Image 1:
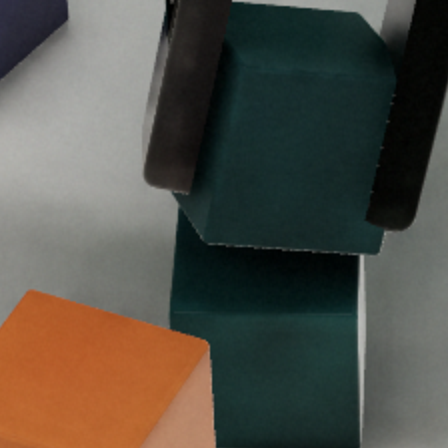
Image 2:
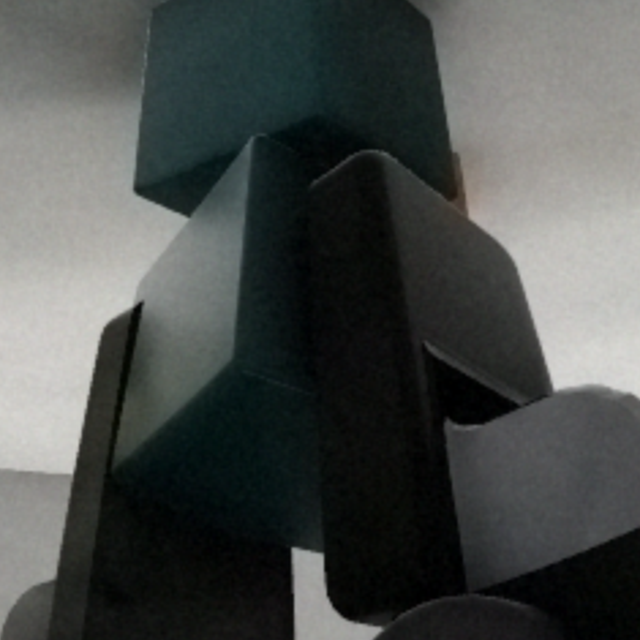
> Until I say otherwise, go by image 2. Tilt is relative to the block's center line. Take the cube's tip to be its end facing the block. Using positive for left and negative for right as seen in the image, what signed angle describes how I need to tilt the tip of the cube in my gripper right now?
2°

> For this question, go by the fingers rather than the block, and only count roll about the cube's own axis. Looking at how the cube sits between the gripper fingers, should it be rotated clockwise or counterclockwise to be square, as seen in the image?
Clockwise

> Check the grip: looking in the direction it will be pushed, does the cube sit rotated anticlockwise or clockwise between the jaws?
It sits rotated anticlockwise between the jaws.

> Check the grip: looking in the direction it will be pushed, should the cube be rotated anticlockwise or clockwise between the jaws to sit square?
It should be rotated clockwise between the jaws.

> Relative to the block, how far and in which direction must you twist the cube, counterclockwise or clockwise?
Twist it 18° clockwise.

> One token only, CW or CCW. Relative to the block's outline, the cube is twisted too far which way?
CCW

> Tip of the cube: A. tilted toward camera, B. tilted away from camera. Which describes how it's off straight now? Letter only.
B
